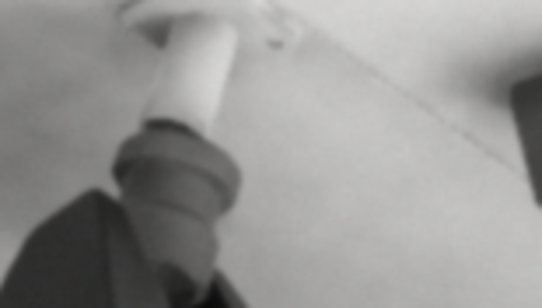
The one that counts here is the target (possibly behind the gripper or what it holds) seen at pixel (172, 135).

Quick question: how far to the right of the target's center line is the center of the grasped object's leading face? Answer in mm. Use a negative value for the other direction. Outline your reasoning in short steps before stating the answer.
Leading end at (181, 162), target at (172, 135)
Gap along the axis ≈ 4.0 mm
Pushed straight on, it lands at (190, 133)
Its miss has a component of 16.6 px right
Scale that way ≈ 8.51 px/mm
Offset = 16.6 / 8.51 = 2.0 mm
=> 2.0

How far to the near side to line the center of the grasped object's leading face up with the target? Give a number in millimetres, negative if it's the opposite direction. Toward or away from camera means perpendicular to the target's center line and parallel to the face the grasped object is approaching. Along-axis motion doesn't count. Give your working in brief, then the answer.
Leading end at (181, 162), target at (172, 135)
Gap along the axis ≈ 4.0 mm
Pushed straight on, it lands at (190, 133)
Its miss has a component of 7.7 px to the near side
Scale that way ≈ 4.01 px/mm
Offset = 7.7 / 4.01 = 1.9 mm
=> -1.9
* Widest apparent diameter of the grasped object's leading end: 127 px
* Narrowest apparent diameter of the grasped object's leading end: 60 px
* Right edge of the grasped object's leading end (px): (242, 180)
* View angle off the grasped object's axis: 62 degrees
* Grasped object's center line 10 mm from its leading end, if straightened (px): (156, 241)
